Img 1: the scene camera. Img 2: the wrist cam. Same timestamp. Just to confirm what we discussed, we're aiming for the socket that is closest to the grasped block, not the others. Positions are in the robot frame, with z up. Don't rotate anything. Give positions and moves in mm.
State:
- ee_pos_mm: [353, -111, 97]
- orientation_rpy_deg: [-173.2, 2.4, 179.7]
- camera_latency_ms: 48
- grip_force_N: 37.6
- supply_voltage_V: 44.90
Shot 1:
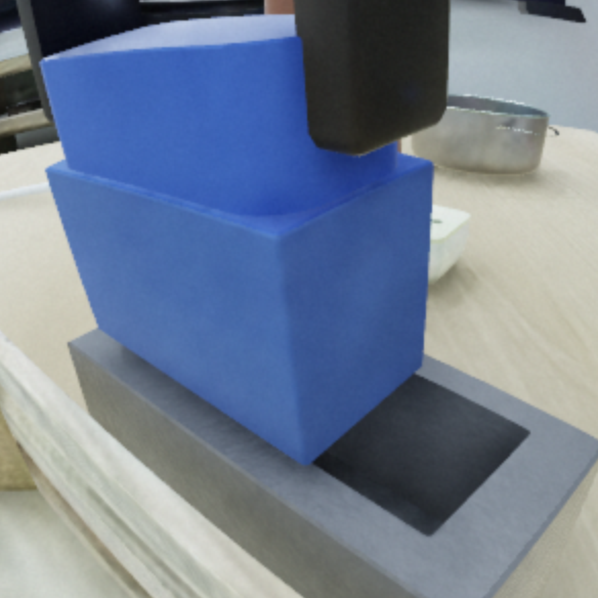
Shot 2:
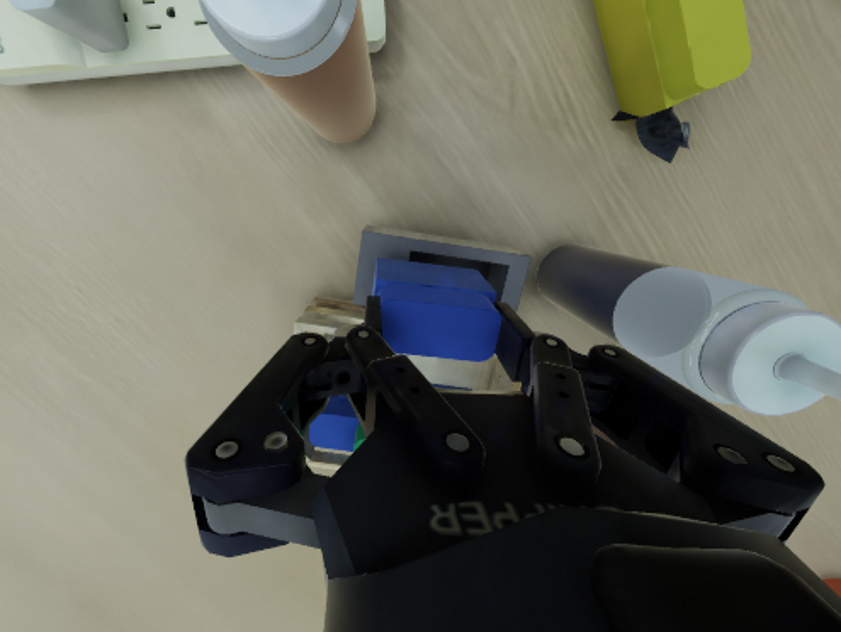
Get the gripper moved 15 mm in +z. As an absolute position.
[353, -111, 112]
